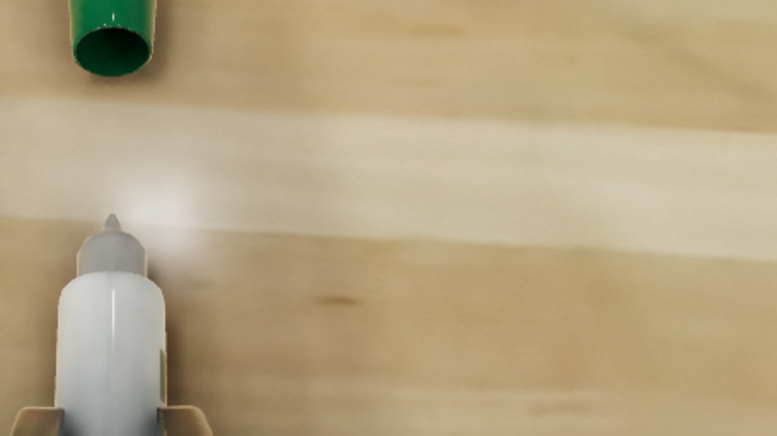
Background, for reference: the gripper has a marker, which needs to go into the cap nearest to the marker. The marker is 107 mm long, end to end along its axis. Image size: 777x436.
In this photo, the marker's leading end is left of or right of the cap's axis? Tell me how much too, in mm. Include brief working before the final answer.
Leading end at (112, 215), cap at (112, 52)
Gap along the axis ≈ 33.3 mm
Pushed straight in, it lands at (113, 59)
Its miss has a component of 1.5 px right
Scale that way ≈ 5.33 px/mm
Offset = 1.5 / 5.33 = 0.3 mm
Final answer: 0.3 mm right

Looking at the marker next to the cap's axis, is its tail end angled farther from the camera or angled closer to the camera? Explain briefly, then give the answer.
Leading end at (112, 215)
30 mm back along its center line: (110, 375)
If it were straight, that would be at (111, 378)
The difference has a component of 3.0 px closer to the camera
At about 1.94 px/mm, that's 3.0 / 1.94 = 1.5 mm
Its tail end leans asin(1.5 / 30) = 3° that way, so its leading end points farther from the camera
Final answer: closer

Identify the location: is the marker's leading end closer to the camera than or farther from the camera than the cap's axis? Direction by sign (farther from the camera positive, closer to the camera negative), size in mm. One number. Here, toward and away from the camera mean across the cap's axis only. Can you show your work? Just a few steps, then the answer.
Leading end at (112, 215), cap at (112, 52)
Gap along the axis ≈ 33.3 mm
Pushed straight in, it lands at (113, 59)
Its miss has a component of 7.0 px farther from the camera
Scale that way ≈ 3.45 px/mm
Offset = 7.0 / 3.45 = 2.0 mm
Final answer: 2.0
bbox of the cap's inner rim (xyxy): [75, 27, 148, 75]
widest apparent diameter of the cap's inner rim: 73 px
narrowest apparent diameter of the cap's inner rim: 48 px
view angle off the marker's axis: 58°
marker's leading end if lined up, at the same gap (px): (110, 209)
